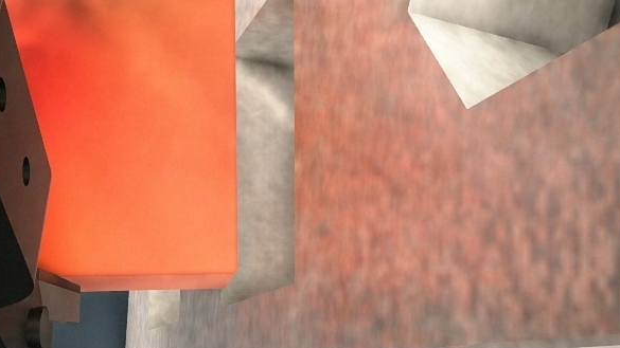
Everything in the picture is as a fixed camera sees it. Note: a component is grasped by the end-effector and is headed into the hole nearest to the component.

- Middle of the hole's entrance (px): [254, 146]
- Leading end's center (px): [232, 131]
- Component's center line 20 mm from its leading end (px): [124, 128]
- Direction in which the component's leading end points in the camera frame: [0.98, 0.01, 0.22]
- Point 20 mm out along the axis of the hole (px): [154, 132]
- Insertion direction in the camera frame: [0.89, 0.10, 0.44]
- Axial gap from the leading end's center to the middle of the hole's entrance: 6.2 mm
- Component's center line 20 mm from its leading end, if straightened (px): [125, 115]
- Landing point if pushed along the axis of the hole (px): [262, 136]
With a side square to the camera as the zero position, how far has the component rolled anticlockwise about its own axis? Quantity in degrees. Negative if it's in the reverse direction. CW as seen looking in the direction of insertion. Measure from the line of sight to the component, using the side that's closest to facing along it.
17
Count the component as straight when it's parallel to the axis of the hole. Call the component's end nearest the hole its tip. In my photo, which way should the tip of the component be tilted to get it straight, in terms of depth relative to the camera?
Away from the camera
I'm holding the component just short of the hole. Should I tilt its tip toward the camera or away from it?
Away from the camera.
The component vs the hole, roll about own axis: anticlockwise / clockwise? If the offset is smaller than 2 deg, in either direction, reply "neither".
Clockwise
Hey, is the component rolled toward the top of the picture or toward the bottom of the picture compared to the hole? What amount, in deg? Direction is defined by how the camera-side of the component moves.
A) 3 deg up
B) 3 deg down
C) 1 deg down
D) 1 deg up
B
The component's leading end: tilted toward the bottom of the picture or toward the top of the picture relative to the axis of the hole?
Up
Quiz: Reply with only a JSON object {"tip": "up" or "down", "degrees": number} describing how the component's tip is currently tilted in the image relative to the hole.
{"tip": "up", "degrees": 7}
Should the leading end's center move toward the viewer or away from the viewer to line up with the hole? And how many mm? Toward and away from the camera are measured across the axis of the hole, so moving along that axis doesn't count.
3.9 mm away
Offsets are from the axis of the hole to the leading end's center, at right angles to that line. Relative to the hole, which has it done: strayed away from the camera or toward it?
toward
